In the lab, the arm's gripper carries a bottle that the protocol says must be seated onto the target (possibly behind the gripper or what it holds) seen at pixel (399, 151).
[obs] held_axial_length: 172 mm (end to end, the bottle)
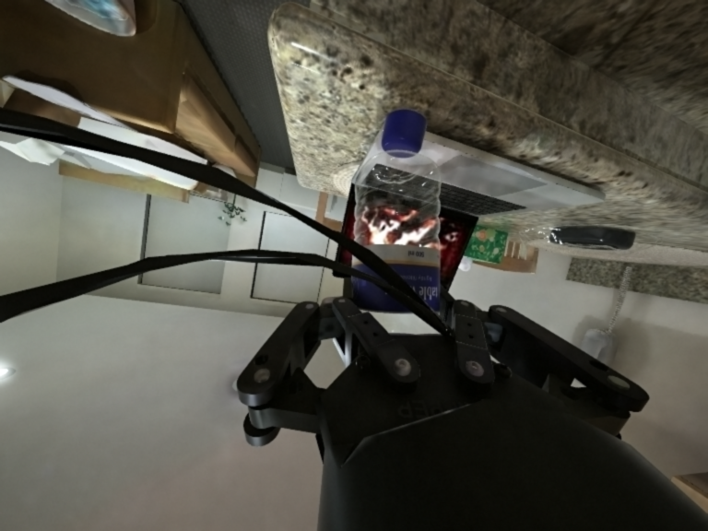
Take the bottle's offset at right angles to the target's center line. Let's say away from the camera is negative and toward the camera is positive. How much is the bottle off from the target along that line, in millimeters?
-5.4 mm
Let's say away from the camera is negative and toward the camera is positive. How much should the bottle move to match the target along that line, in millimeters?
+5.4 mm
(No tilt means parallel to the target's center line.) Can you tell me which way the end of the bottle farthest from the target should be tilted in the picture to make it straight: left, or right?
Left
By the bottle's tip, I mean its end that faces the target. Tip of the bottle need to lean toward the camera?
Yes
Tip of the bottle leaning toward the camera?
No
